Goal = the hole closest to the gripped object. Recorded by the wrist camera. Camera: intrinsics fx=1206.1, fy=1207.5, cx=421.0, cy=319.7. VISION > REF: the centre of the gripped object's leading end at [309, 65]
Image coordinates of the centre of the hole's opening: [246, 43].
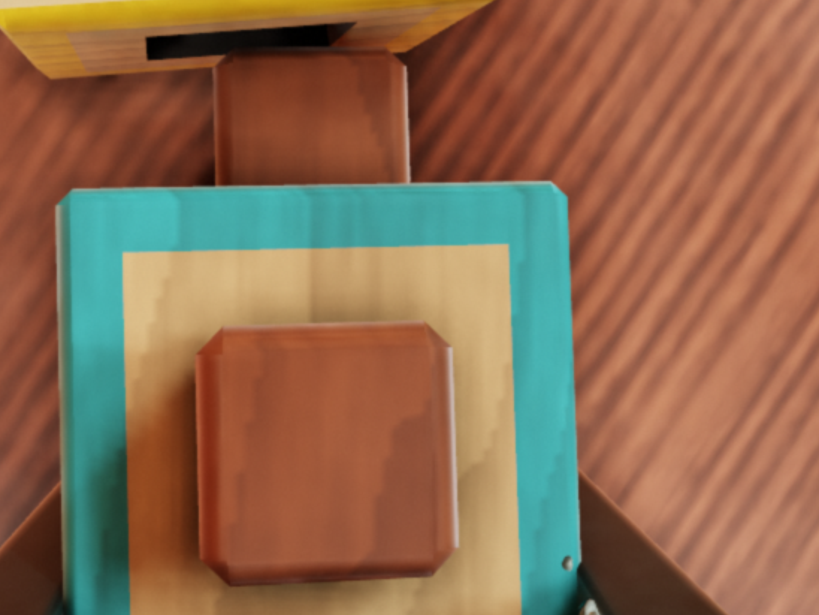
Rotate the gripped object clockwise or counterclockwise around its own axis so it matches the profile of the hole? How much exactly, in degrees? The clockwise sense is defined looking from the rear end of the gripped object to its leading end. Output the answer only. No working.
clockwise, 6 deg
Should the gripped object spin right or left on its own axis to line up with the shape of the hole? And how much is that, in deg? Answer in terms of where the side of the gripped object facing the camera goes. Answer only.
right, 6 deg
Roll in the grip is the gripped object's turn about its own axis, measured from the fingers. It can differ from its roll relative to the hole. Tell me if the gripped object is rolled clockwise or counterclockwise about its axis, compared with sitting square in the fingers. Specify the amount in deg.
clockwise, 1 deg
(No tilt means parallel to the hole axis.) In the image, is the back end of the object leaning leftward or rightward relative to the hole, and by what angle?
Leftward, 5°
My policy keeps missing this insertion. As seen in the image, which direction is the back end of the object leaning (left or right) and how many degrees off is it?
Left, 5 degrees
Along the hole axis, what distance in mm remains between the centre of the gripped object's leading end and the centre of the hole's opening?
2 mm
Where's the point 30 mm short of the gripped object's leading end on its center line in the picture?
[320, 471]
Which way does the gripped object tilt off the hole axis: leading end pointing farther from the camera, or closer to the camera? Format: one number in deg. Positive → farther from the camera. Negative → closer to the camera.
9
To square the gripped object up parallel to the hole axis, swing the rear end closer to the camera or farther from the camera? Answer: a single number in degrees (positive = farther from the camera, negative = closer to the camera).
9
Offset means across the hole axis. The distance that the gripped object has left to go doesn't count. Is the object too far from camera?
Yes
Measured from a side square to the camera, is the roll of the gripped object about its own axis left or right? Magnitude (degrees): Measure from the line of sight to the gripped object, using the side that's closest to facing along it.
right, 1 deg
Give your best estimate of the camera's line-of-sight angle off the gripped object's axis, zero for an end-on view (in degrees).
76 deg
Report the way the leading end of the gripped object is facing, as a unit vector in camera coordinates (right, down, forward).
[-0.03, -1.00, 0.04]
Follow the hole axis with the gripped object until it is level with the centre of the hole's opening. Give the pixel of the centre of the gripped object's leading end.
[306, 42]
